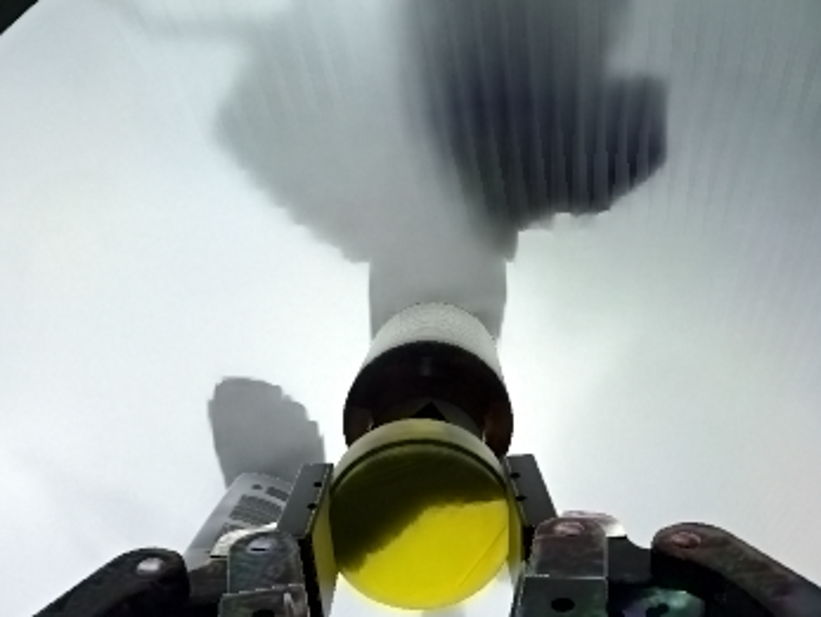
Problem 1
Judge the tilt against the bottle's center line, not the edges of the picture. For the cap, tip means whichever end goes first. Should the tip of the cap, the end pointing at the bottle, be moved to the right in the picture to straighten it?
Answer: Yes

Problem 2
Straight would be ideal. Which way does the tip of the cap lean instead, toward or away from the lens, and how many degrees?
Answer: Toward the lens, 5.7°
